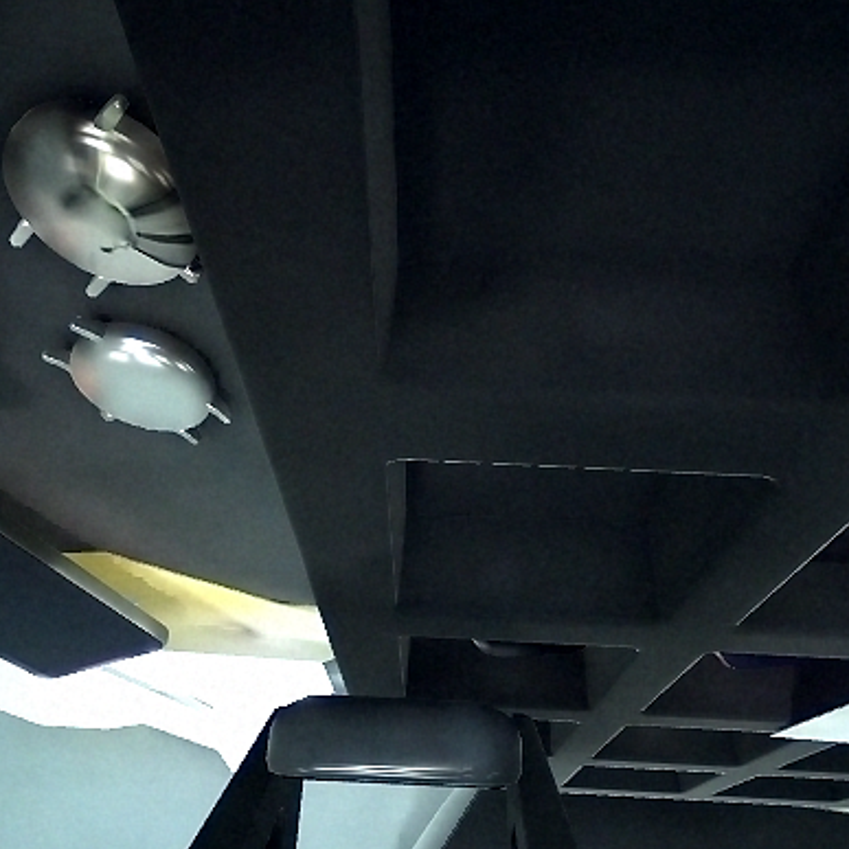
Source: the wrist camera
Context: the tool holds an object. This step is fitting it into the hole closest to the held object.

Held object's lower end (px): (404, 706)
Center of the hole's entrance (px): (548, 560)
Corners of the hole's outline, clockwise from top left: (381, 460), (785, 479), (660, 626), (395, 612)
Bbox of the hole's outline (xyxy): [381, 460, 785, 626]
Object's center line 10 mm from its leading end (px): (400, 771)
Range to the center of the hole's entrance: 12.3 cm
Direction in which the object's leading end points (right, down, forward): [0.04, -0.92, 0.39]
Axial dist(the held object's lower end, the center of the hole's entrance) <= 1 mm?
No
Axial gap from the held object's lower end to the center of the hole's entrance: 28.4 mm
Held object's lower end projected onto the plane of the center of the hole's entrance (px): (415, 558)
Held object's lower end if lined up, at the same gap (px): (557, 712)
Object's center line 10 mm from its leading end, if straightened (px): (399, 770)
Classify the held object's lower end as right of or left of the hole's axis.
Left
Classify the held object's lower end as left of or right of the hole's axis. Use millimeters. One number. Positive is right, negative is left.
-25.6
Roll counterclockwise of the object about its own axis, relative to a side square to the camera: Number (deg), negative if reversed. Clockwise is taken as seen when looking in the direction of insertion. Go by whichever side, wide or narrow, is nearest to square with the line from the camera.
5
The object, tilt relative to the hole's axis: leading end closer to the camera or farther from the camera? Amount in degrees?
Closer, 10 degrees
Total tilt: 10 degrees
